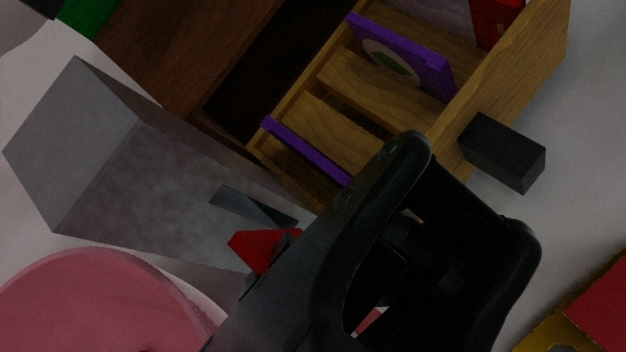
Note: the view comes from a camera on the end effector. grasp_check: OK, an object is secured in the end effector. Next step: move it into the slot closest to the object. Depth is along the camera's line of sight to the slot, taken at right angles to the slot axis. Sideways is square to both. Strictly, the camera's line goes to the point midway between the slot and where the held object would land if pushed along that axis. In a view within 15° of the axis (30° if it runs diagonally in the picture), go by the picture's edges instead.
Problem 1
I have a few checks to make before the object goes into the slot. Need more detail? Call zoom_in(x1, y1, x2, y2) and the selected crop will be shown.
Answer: zoom_in(130, 102, 380, 352)
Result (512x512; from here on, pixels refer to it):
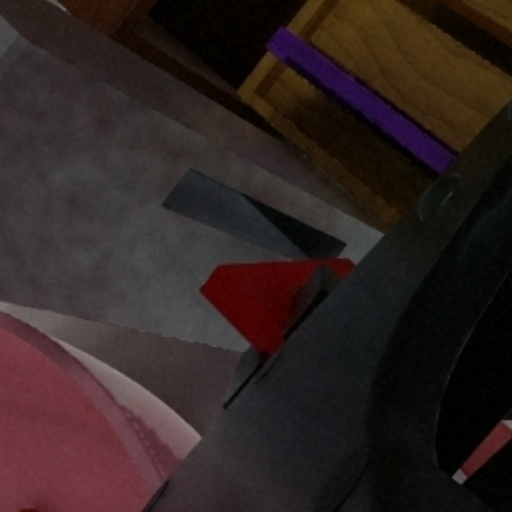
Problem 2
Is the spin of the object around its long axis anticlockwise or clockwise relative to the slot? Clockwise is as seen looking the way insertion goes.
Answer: Anticlockwise
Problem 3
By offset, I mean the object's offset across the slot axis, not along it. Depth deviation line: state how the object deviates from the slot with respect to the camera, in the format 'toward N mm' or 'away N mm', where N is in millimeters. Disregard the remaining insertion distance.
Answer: away 2.7 mm
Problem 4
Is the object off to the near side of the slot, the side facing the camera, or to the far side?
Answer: far
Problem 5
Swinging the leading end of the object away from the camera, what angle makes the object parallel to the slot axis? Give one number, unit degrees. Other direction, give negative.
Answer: 13
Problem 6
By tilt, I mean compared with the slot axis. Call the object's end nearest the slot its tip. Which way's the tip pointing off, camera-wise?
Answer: Toward the camera.
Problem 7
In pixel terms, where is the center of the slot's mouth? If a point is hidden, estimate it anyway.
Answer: [267, 227]
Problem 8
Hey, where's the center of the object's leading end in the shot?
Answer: [283, 271]
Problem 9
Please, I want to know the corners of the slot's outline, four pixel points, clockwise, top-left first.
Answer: [189, 167], [347, 244], [325, 273], [159, 206]
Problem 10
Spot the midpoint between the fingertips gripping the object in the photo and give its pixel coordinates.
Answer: [326, 345]
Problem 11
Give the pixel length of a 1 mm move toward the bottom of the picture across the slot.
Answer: 6.2
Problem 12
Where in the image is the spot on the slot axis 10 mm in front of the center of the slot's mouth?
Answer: [305, 264]
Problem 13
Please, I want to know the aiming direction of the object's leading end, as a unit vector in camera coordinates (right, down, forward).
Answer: [-0.71, -0.62, 0.32]
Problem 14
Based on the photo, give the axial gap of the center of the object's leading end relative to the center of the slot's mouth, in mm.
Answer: 6.3
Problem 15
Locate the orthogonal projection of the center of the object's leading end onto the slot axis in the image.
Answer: [291, 250]
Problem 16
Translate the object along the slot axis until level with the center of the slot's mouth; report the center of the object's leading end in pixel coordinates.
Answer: [259, 248]
